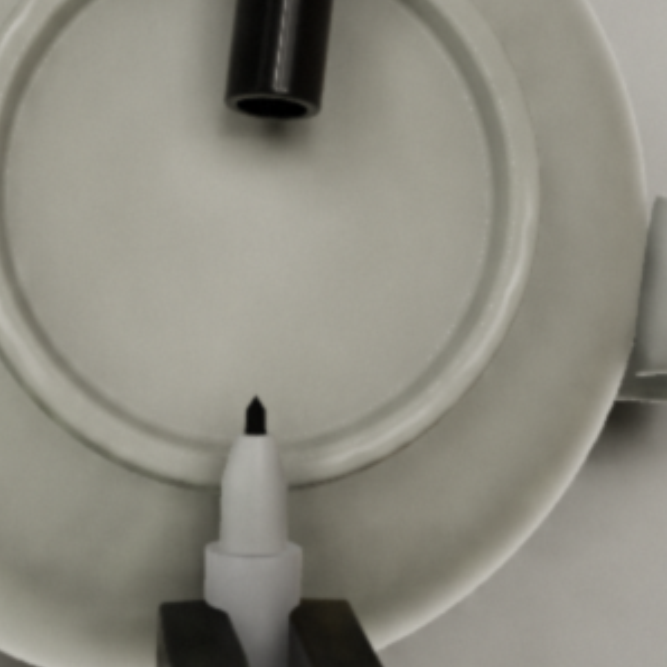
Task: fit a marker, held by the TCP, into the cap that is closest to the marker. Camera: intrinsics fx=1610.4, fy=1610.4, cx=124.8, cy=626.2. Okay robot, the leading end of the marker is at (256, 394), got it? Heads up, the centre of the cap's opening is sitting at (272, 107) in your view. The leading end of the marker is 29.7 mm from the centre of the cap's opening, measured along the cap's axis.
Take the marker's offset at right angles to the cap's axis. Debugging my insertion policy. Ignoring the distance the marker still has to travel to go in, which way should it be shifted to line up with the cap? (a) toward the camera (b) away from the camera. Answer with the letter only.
b
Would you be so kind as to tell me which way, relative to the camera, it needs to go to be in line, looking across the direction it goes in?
Away from the camera
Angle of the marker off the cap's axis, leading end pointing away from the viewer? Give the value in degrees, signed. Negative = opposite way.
-12
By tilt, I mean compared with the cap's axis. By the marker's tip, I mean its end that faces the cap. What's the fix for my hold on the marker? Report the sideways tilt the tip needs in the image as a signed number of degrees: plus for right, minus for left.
6°
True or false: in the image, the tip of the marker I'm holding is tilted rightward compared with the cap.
False
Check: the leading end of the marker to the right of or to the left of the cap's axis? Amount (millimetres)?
Right, 1.8 mm
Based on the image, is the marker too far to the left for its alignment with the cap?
No
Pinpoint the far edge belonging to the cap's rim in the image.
(271, 117)
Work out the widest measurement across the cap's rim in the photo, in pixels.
72 px
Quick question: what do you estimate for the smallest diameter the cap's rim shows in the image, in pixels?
20 px
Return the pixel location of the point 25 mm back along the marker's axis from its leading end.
(251, 630)
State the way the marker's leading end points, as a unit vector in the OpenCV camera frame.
[0.00, -0.97, -0.26]
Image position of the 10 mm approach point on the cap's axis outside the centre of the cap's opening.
(260, 205)
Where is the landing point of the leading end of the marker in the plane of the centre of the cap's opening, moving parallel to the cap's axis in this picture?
(290, 101)
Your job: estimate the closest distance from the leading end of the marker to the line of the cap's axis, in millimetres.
3.4 mm
